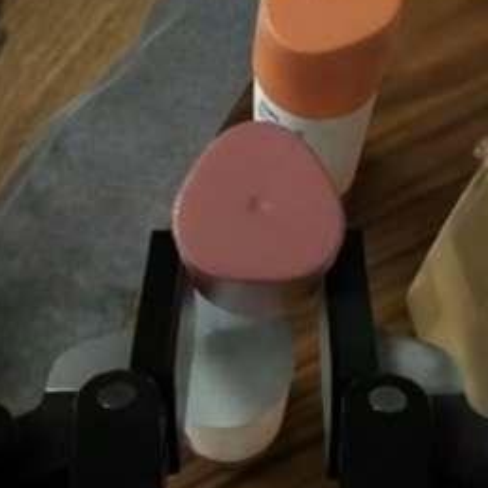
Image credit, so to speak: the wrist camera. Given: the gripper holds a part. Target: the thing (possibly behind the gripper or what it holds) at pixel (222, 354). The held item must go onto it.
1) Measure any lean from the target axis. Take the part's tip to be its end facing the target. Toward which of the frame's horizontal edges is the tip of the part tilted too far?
Toward the top edge

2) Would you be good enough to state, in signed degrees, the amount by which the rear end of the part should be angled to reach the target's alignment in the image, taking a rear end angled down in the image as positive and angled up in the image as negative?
-3°

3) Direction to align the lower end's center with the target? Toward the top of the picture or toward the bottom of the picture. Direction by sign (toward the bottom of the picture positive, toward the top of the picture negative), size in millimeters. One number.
17

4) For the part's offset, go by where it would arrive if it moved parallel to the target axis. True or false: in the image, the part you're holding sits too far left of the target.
False

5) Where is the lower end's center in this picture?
(257, 240)

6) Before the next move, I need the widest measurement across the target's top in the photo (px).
146 px

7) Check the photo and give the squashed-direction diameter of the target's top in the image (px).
143 px

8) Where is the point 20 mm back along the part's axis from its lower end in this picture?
(258, 211)

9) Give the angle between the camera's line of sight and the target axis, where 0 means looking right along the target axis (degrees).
11°

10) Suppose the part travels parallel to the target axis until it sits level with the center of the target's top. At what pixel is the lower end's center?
(256, 266)

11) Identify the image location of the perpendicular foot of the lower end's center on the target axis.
(220, 334)

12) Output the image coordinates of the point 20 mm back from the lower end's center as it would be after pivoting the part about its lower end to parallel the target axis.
(258, 204)
